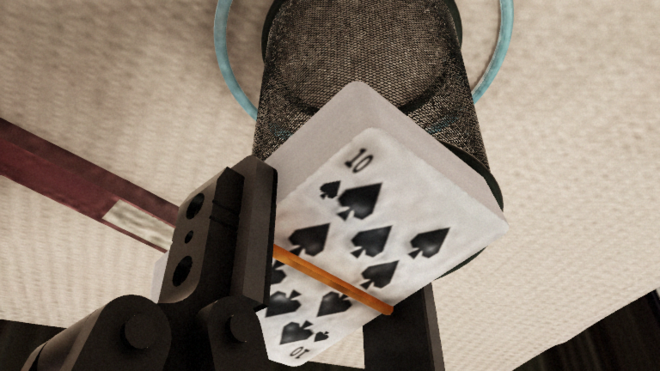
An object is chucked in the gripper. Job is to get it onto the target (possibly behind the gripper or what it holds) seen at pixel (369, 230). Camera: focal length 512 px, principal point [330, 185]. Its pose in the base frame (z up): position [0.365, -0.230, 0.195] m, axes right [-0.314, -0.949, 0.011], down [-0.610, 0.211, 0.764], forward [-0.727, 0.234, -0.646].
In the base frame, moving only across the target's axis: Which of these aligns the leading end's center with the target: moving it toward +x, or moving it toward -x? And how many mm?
21.0 mm -x

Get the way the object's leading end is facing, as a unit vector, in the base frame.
[-0.06, 0.16, -0.99]

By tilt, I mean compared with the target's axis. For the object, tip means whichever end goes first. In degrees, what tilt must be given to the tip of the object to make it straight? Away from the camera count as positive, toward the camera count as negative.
-6°

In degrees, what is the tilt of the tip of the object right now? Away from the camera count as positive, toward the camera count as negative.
+6°

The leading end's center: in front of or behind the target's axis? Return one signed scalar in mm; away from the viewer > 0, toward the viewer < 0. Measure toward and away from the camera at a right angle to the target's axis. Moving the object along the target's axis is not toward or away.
-17.3

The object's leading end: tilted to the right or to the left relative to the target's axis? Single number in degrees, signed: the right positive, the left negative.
-8

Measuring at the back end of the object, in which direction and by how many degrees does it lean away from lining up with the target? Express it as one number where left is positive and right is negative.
-8°

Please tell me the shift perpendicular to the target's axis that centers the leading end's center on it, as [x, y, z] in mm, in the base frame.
[-21.0, -10.7, 0.0]

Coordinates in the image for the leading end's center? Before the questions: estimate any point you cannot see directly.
[316, 224]

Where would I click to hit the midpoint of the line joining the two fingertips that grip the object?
[325, 237]

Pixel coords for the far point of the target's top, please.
[367, 294]

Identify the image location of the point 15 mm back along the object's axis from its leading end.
[323, 265]

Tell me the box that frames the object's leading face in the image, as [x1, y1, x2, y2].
[146, 67, 490, 322]

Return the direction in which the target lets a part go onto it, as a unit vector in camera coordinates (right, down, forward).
[-0.01, -0.76, 0.65]

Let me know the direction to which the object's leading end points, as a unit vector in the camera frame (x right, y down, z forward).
[-0.14, -0.68, 0.72]

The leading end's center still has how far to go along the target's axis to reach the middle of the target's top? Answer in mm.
9.3 mm

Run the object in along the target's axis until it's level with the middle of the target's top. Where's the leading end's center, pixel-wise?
[316, 199]

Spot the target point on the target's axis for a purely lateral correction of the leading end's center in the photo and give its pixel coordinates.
[371, 254]

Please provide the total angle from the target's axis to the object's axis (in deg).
10
